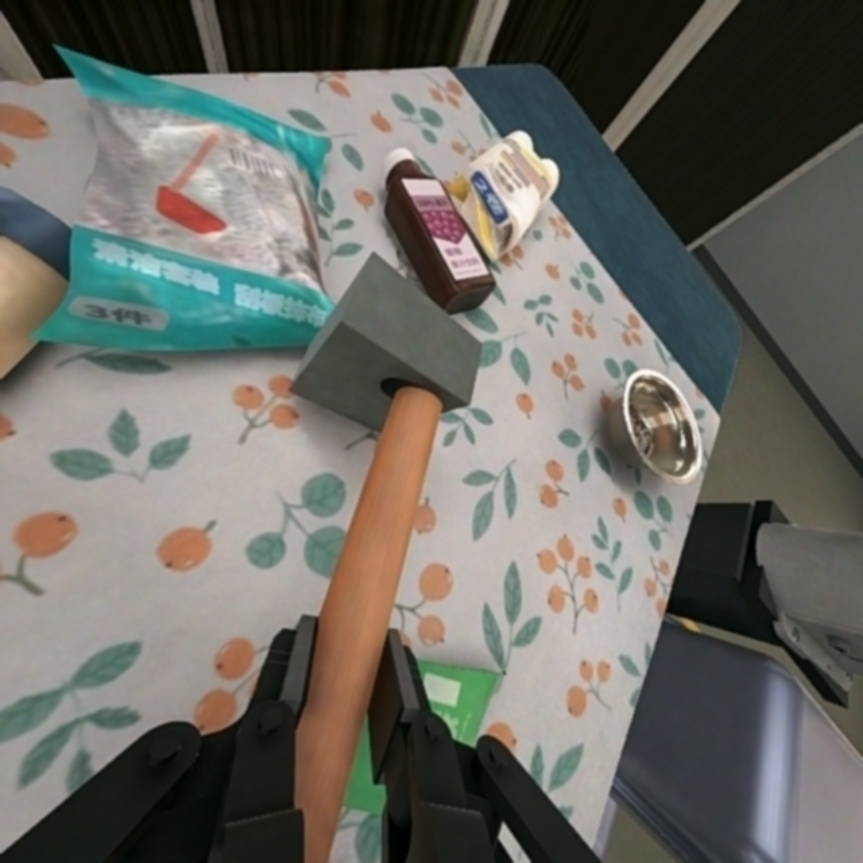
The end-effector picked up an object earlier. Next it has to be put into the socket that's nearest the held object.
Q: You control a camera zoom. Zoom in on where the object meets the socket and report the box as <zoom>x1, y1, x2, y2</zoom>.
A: <zoom>300, 340, 550, 590</zoom>
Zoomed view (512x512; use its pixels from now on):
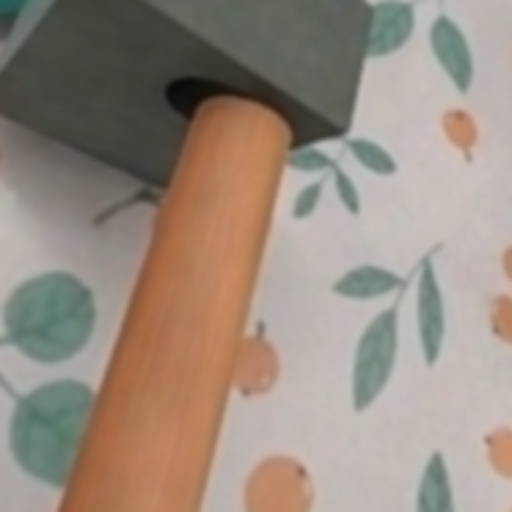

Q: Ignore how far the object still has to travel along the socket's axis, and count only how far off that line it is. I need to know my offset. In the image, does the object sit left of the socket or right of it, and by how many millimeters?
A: Right of it, 9 mm

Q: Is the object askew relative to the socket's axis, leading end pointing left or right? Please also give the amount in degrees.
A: Right, 1°
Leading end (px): (245, 122)
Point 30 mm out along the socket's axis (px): (184, 211)
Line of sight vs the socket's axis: 63°
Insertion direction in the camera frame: [0.23, -0.91, 0.35]
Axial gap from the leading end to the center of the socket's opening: 2 mm
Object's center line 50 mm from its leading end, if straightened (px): (192, 307)
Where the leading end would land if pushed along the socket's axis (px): (246, 116)
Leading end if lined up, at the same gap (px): (214, 113)
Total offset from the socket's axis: 9 mm
